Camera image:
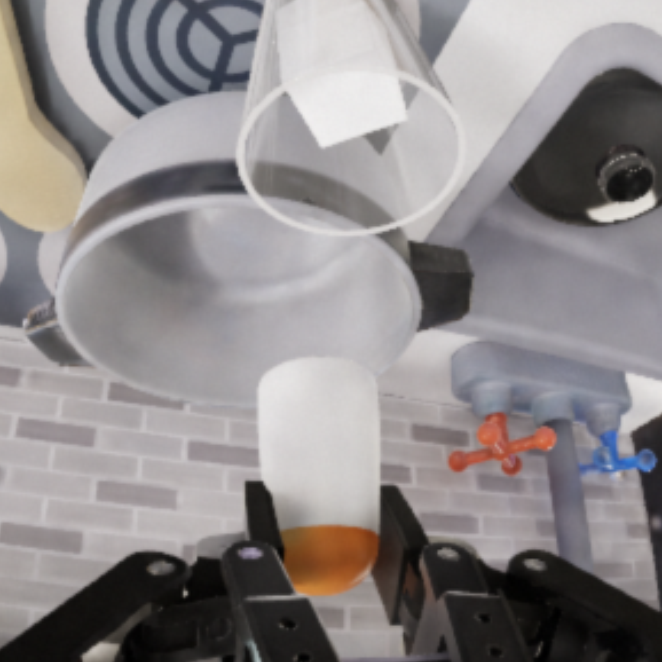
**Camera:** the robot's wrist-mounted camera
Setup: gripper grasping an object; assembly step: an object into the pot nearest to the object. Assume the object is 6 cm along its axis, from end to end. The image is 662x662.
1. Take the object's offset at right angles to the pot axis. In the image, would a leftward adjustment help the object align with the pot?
Yes
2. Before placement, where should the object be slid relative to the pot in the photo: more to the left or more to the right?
It should be slid more to the left.
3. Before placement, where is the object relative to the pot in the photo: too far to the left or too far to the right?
It's too far to the right.
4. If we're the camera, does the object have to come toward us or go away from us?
away from us
